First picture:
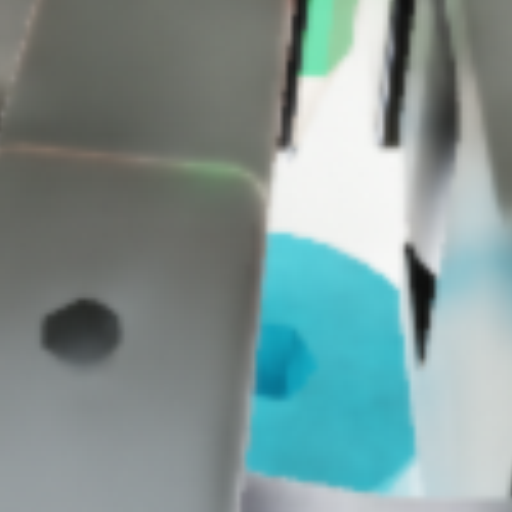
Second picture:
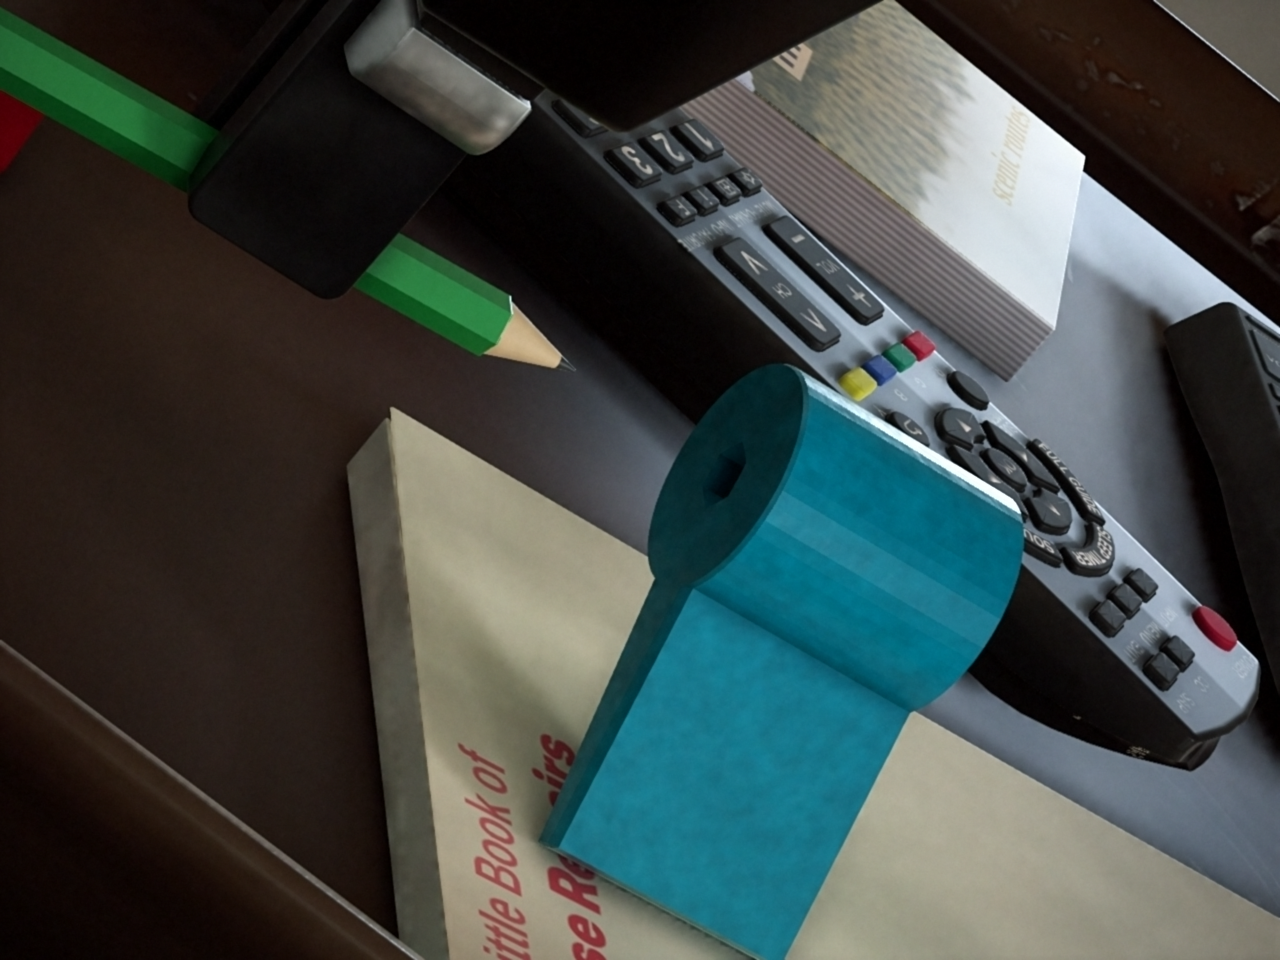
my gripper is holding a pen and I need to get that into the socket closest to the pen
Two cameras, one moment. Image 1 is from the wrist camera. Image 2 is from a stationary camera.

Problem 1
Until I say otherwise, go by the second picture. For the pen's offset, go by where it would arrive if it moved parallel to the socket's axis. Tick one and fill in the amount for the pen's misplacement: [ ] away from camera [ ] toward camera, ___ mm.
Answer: Toward camera, 0.6 mm
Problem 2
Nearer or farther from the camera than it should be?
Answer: nearer
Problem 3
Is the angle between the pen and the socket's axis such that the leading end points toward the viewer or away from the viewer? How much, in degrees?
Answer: 0°
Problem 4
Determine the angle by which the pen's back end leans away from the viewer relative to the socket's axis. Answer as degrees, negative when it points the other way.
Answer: 0
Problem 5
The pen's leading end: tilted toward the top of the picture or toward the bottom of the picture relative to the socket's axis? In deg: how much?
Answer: up, 1°
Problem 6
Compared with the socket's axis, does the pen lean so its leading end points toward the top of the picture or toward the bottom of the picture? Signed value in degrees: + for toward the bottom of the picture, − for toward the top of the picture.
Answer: -1
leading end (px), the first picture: (288, 162)
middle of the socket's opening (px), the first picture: (264, 359)
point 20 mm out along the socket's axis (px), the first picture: (284, 178)
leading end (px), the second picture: (574, 371)
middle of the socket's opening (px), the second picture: (724, 474)
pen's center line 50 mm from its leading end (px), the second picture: (209, 165)
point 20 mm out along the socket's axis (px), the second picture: (588, 394)
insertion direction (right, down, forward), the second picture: [0.79, 0.46, 0.39]
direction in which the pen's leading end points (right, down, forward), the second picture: [0.80, 0.45, 0.39]
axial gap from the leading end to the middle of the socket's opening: 23.2 mm
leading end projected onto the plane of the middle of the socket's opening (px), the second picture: (732, 464)
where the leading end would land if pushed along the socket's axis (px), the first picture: (264, 375)
